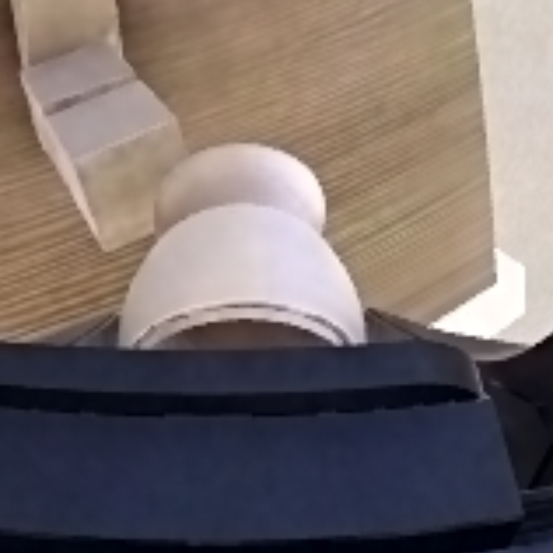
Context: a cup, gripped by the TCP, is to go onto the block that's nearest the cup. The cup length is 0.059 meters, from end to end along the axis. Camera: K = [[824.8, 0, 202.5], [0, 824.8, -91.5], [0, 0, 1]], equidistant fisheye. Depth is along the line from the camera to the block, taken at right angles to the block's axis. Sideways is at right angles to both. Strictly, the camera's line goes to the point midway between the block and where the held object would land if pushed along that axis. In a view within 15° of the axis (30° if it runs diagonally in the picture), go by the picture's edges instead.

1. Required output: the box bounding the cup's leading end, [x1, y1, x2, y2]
[154, 142, 324, 276]
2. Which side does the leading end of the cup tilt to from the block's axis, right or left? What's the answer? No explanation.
Right
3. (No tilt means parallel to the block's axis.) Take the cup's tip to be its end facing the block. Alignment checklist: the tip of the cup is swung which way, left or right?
right
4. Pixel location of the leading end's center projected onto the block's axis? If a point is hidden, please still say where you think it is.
x=172, y=229
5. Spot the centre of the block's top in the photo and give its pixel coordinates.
x=141, y=189
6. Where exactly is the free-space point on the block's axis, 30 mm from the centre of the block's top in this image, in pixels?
x=188, y=249
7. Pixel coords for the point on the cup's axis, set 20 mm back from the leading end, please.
x=240, y=266
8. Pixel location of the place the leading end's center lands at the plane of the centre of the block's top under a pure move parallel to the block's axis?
x=203, y=176
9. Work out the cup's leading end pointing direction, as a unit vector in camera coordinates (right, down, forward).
[0.02, -0.26, 0.97]
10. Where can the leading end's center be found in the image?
x=239, y=213
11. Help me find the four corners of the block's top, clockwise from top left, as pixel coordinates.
x=70, y=164, x=178, y=118, x=206, y=210, x=105, y=255
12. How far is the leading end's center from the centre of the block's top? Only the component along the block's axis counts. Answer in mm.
20.9 mm
